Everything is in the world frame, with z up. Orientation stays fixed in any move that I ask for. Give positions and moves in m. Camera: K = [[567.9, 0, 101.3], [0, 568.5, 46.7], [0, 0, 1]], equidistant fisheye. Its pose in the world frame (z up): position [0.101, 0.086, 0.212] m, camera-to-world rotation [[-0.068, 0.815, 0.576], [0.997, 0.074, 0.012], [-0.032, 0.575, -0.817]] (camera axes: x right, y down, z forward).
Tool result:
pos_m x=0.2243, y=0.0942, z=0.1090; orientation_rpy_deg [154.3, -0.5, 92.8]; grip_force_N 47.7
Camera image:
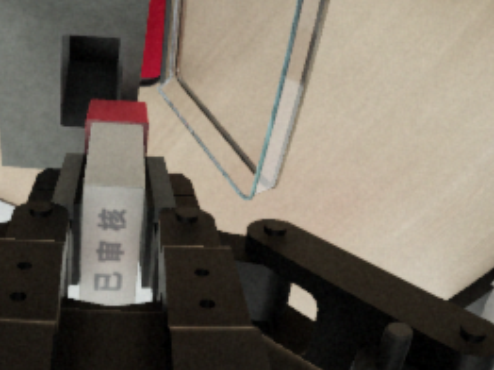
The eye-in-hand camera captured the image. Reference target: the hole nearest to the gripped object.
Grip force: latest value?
47.7 N

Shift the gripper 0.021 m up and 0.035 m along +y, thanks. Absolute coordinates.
x=0.2243, y=0.1292, z=0.1300

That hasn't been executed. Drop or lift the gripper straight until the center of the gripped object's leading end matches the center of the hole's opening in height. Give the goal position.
x=0.2243, y=0.0942, z=0.0987
